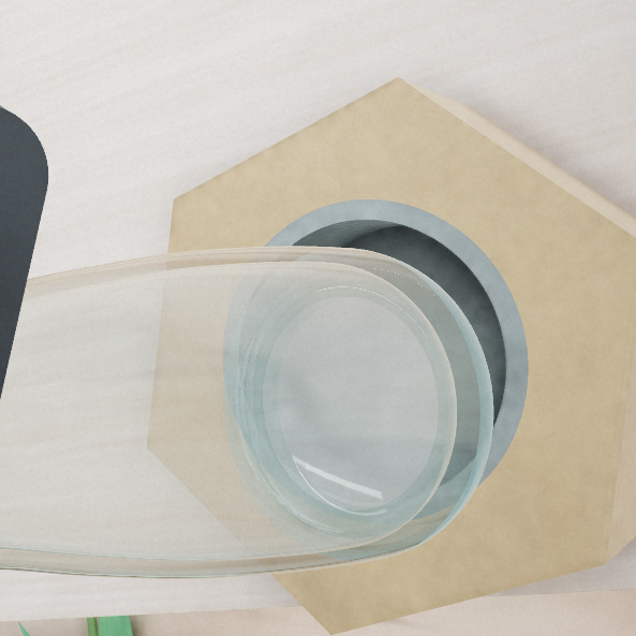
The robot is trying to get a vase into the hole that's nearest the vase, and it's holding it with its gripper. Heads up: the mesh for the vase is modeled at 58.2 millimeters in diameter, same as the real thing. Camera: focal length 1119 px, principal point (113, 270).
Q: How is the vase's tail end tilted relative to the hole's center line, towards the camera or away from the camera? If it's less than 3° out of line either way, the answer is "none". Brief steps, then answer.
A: If it were straight, the vase would be seen about 23° from end-on
It's seen about 35° from end-on
Its tail end leans 35 - 23 = 12° away from the camera, so its leading end points towards the camera
Answer: Away

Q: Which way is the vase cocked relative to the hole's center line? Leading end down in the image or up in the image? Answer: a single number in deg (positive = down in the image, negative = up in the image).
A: +4

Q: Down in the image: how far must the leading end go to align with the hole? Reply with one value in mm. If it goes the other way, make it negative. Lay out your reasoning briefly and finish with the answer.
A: Leading end at (363, 401), hole at (362, 360)
Gap along the axis ≈ 18.0 mm
Pushed straight in, it lands at (398, 394)
Its miss has a component of 39.3 px down in the image
Scale that way ≈ 4.85 px/mm
Offset = 39.3 / 4.85 = 8.1 mm
Answer: -8.1

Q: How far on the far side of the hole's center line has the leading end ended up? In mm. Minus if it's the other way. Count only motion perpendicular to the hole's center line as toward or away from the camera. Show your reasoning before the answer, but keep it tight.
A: Leading end at (363, 401), hole at (362, 360)
Gap along the axis ≈ 18.0 mm
Pushed straight in, it lands at (398, 394)
Its miss has a component of 27.8 px towards the camera
Scale that way ≈ 4.55 px/mm
Offset = 27.8 / 4.55 = 6.1 mm
Answer: -6.1
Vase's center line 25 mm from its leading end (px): (281, 406)
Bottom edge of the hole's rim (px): (391, 502)
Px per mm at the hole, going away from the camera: 4.5
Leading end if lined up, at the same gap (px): (326, 365)
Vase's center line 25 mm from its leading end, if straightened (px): (307, 413)
